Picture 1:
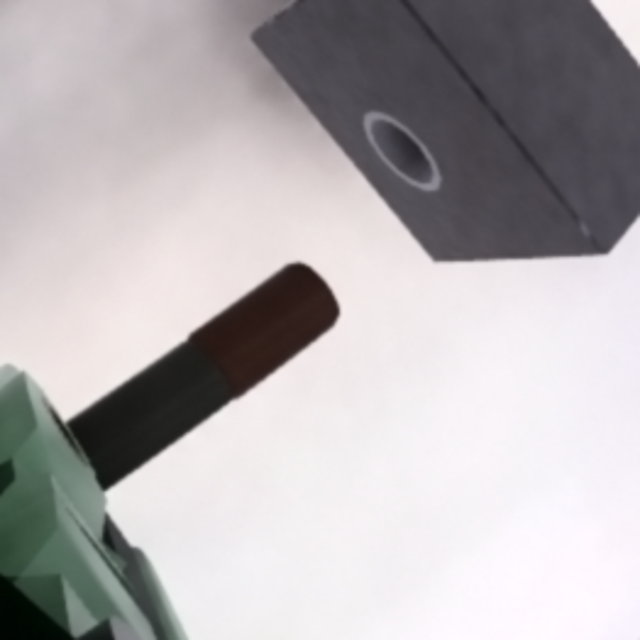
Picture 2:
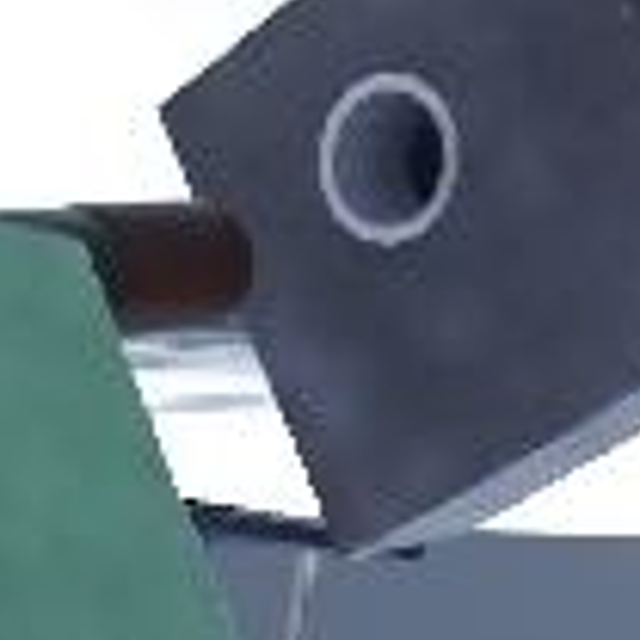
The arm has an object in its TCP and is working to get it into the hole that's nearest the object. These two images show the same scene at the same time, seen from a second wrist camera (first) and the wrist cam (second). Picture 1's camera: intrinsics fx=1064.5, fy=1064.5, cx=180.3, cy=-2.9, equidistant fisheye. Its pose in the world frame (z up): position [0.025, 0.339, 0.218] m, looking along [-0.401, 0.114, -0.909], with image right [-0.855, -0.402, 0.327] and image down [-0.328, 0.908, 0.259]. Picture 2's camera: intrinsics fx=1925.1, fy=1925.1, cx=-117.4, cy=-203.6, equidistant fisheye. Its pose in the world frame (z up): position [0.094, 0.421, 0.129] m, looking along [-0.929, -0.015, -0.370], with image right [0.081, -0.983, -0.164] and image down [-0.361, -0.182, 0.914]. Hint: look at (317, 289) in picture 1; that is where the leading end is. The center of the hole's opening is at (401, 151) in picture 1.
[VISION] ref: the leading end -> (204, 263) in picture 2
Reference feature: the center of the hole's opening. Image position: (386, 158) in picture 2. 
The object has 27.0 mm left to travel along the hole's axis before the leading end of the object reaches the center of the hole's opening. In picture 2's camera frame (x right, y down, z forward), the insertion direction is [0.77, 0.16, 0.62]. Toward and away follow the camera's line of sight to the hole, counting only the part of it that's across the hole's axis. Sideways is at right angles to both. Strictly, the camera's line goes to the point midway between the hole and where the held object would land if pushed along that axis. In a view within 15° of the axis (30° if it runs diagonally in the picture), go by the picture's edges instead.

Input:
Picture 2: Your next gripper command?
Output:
Swing the object's back end 10° further from the camera, pivoting on its leading end. Move the object 9.6 mm toward the top of the picture. Then guide it straight in.
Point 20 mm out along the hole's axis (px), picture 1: (312, 236)
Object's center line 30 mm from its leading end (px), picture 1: (149, 412)
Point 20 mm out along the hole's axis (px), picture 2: (254, 153)
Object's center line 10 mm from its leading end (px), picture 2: (139, 269)
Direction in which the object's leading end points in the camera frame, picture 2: [0.65, 0.15, 0.74]
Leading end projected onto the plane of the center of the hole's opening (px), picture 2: (390, 259)
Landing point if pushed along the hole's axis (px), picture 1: (442, 167)

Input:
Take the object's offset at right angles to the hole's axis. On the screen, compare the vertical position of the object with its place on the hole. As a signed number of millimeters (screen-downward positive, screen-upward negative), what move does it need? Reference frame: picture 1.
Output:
-6.2 mm

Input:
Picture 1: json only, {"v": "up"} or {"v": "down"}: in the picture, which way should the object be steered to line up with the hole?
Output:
{"v": "up"}
